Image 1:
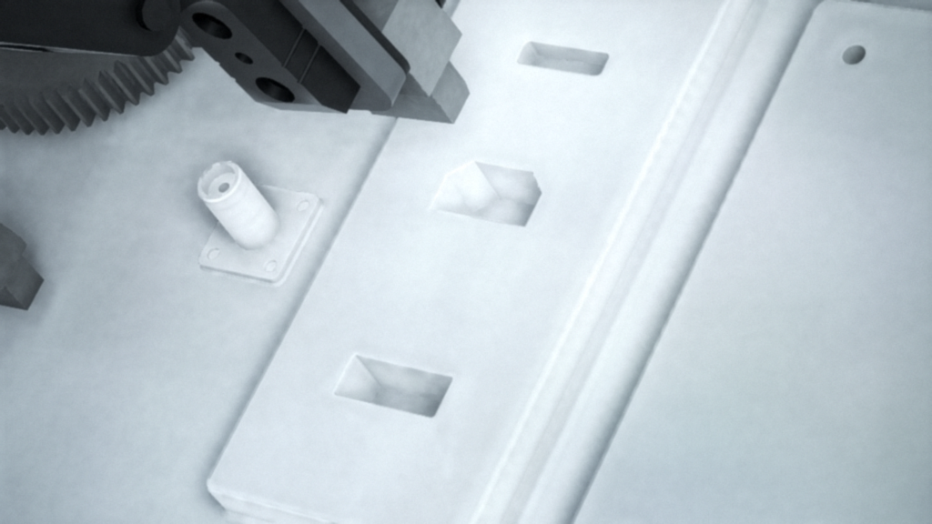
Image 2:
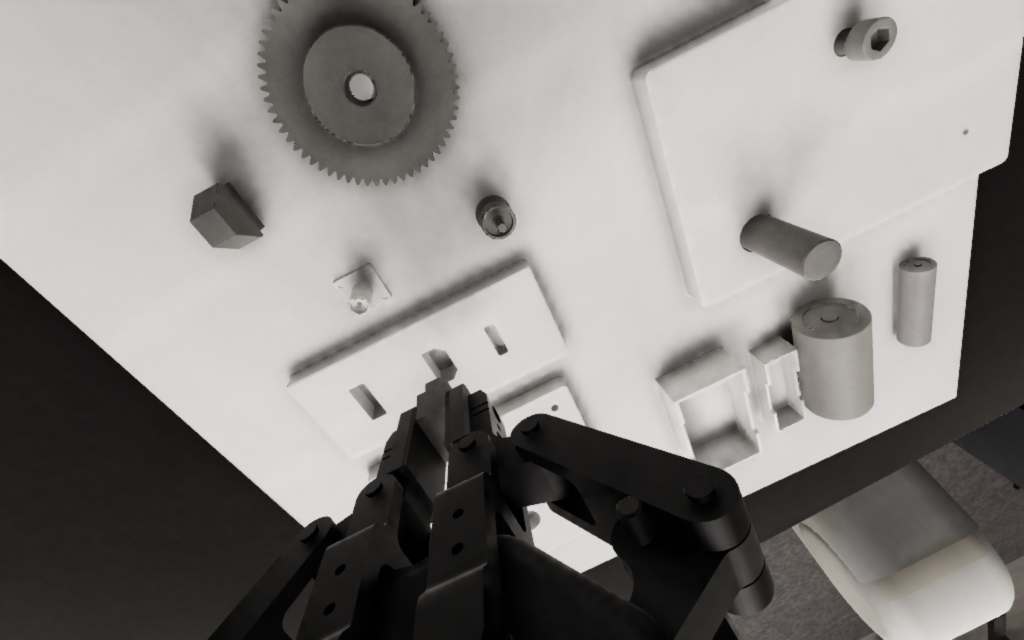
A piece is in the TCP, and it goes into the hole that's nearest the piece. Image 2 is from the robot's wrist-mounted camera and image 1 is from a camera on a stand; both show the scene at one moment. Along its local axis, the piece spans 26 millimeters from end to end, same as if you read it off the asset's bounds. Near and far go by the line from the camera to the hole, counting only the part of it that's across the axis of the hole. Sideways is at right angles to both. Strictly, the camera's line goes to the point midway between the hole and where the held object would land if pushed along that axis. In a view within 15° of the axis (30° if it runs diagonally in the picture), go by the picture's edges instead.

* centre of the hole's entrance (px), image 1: (489, 191)
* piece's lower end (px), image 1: (423, 98)
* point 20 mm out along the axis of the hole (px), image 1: (440, 121)
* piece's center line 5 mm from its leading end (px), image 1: (408, 79)
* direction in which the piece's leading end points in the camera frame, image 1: [0.45, 0.55, 0.70]
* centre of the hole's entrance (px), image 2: (441, 365)
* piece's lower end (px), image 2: (444, 395)
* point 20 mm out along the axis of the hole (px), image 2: (443, 391)
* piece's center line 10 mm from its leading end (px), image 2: (445, 409)
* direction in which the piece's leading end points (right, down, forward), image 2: [-0.16, -0.38, 0.91]
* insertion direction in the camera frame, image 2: [-0.19, -0.45, 0.87]
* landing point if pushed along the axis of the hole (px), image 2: (441, 362)
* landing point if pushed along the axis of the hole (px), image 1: (483, 186)
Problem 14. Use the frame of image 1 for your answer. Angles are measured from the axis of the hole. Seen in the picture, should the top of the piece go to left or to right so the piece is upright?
right
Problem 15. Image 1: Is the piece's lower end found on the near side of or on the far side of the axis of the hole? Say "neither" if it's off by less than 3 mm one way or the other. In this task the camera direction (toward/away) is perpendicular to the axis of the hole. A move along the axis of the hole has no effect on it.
neither
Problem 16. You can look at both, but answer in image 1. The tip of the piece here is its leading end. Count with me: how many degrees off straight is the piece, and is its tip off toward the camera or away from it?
4 degrees, toward the camera.
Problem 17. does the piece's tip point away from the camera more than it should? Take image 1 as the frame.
no
